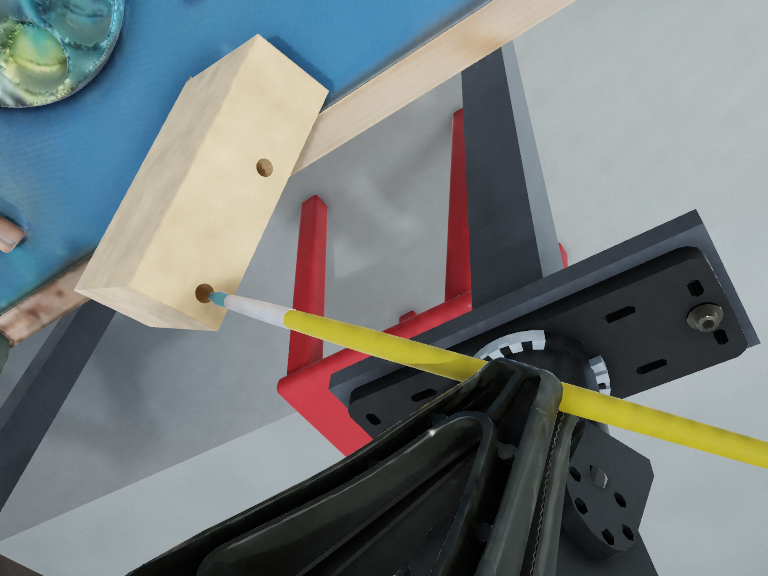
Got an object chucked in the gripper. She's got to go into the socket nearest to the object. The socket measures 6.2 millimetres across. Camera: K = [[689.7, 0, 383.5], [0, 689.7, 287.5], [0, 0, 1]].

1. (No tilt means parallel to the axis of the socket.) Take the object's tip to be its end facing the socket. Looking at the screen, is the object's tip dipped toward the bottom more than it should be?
No

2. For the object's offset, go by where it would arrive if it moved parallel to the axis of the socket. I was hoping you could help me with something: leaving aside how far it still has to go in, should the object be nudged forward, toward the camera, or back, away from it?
forward

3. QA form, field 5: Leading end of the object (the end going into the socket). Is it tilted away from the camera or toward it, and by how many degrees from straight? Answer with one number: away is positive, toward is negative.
-4°

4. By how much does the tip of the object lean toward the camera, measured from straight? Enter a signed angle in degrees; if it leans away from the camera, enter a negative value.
4°

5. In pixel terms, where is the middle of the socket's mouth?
[204, 293]

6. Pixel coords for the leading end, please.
[210, 296]

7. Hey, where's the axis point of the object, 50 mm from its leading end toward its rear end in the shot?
[304, 323]

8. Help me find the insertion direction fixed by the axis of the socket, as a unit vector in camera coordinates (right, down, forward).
[-0.61, 0.02, 0.79]

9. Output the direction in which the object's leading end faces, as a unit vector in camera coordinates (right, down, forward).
[-0.66, -0.13, 0.74]

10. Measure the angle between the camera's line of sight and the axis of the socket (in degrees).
23 degrees

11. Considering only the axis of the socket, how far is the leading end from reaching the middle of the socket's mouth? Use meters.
0.0016 m

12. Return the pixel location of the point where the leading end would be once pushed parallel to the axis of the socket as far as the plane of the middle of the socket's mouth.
[208, 296]

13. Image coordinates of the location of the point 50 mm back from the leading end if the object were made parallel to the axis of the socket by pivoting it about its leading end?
[292, 293]

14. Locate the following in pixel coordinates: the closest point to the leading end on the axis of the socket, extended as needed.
[206, 293]
